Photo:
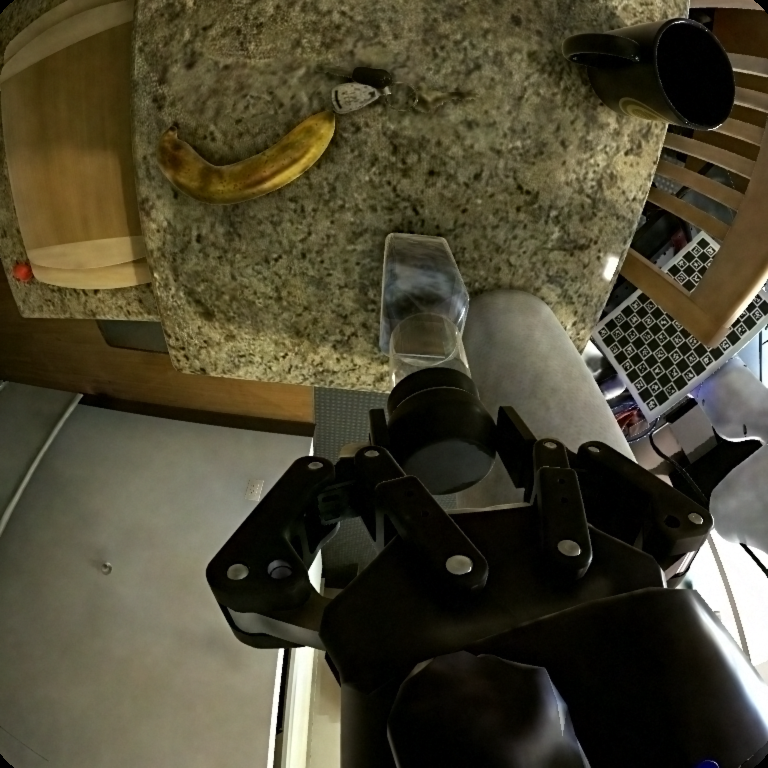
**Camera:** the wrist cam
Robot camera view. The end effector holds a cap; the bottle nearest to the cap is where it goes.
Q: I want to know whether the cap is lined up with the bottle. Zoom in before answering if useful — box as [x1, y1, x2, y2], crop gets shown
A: [320, 310, 540, 530]
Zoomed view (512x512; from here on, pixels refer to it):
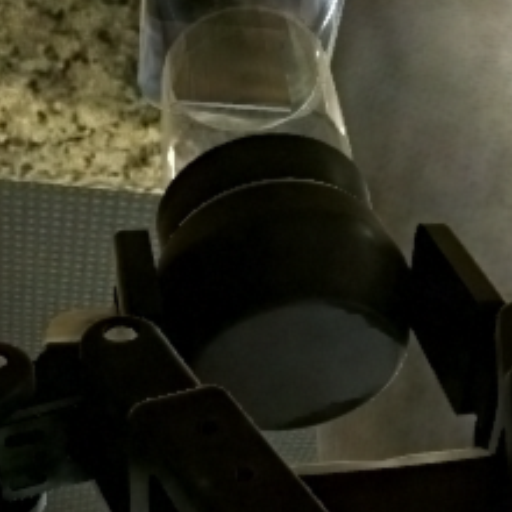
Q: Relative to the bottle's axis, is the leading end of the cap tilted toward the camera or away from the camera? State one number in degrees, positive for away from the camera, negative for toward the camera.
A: 1.3
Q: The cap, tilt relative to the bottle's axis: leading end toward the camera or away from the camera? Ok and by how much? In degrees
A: 1.3 deg away
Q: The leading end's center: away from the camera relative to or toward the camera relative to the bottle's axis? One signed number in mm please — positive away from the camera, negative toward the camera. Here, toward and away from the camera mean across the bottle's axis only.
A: 2.1
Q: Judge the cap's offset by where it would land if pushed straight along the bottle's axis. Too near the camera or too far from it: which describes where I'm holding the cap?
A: Too far from it.
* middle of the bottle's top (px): (258, 178)
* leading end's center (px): (263, 218)
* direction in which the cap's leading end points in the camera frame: [-0.04, -0.63, 0.77]
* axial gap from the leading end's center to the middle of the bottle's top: 11.1 mm
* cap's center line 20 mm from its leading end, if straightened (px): (271, 287)
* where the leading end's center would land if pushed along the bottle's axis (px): (259, 184)
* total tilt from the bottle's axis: 3.8 deg
